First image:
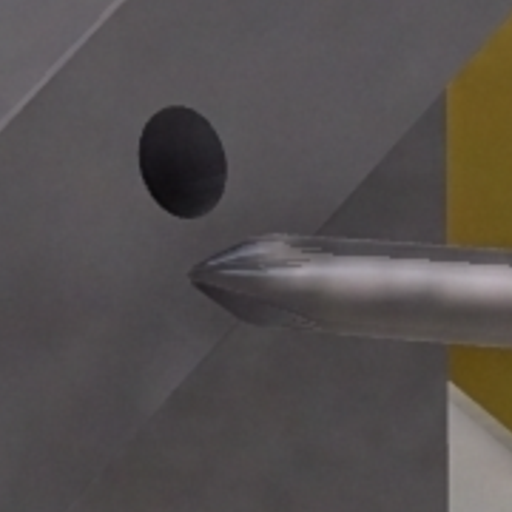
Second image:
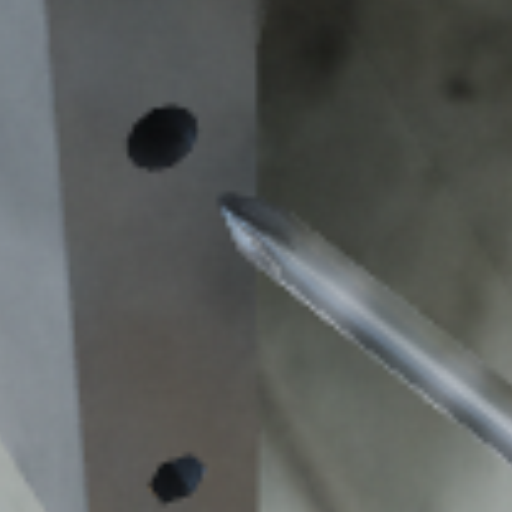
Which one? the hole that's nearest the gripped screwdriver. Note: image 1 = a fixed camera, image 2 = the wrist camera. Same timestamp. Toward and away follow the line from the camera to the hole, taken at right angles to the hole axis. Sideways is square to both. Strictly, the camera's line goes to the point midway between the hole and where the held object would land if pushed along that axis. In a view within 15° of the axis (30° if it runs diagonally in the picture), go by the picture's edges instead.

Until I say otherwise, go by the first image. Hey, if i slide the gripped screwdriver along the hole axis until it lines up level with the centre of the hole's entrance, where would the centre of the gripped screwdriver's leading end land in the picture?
(165, 282)

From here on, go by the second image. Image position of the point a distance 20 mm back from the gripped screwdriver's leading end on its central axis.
(366, 311)

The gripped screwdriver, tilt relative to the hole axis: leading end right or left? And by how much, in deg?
11 deg left

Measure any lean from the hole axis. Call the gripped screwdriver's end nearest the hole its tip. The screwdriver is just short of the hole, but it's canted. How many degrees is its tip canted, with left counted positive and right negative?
+11°

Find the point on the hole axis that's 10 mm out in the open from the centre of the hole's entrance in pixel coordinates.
(212, 200)

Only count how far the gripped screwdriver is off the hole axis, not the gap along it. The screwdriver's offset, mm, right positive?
0.8 mm

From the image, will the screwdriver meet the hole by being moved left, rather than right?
Yes

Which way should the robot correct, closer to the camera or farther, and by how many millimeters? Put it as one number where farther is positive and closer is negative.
-7.7 mm

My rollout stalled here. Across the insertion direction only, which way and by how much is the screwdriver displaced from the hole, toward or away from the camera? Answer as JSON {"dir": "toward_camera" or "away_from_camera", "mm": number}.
{"dir": "away_from_camera", "mm": 7.7}

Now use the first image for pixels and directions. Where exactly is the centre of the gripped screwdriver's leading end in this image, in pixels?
(193, 275)

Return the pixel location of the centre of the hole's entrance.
(182, 162)

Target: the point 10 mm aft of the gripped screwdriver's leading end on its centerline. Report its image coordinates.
(314, 284)

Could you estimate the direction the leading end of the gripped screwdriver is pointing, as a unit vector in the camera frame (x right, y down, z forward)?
[-0.70, 0.02, 0.72]

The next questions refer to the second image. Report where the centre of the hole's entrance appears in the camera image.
(162, 138)

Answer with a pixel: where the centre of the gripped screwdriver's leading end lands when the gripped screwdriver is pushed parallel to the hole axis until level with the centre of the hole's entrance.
(208, 181)

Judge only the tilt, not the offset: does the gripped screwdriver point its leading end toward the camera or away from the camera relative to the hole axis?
toward

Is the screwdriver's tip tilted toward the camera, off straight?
Yes.

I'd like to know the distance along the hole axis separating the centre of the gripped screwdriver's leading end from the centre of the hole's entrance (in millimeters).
2.7

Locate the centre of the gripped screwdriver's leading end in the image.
(221, 197)

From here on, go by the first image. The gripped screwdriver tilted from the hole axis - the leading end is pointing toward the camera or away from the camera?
toward

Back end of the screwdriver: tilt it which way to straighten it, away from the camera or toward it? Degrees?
Toward the camera, 4°
